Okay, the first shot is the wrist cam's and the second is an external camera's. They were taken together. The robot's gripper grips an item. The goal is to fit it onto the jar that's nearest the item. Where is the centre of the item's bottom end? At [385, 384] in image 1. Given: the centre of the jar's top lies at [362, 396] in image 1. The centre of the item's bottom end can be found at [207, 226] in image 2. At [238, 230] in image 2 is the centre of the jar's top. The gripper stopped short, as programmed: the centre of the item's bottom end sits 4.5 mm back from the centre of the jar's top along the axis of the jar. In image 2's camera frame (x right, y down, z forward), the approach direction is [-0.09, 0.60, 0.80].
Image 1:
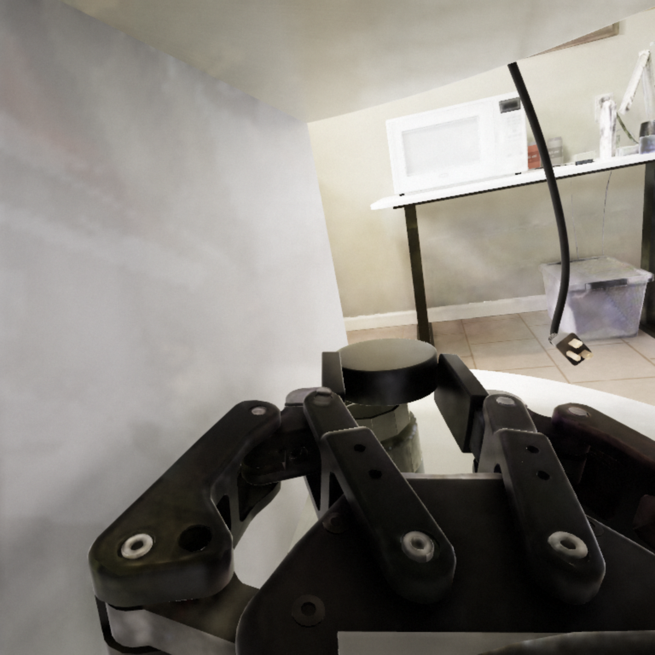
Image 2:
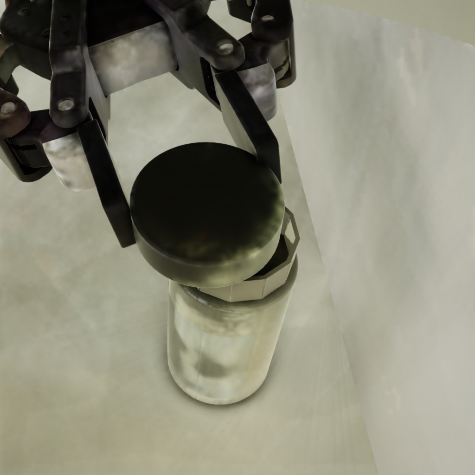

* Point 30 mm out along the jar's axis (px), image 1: [351, 332]
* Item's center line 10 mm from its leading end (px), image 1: [383, 362]
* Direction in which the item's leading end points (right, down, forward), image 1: [0.12, 0.96, 0.24]
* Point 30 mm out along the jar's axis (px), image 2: [248, 164]
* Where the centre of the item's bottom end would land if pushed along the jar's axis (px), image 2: [206, 235]
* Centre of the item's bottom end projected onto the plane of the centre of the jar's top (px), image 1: [386, 394]
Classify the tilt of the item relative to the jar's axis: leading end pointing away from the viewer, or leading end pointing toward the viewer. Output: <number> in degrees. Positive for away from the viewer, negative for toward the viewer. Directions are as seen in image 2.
4.5
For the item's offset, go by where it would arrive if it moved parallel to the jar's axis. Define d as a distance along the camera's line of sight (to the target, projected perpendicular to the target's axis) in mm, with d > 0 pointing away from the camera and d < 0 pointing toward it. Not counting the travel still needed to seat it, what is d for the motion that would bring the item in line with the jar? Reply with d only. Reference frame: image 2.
3.2
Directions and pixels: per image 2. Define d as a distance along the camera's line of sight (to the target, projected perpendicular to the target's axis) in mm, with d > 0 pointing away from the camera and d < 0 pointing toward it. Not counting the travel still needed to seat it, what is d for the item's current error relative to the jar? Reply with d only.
-3.2
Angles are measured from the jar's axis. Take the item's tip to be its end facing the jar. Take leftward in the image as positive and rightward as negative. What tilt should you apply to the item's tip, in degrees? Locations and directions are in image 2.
1.9°
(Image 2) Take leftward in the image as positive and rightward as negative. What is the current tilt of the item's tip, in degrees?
-1.9°
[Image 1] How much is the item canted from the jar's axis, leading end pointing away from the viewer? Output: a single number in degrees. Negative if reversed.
-3.5
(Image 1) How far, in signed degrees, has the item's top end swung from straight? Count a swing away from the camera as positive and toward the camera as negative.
+3.5°
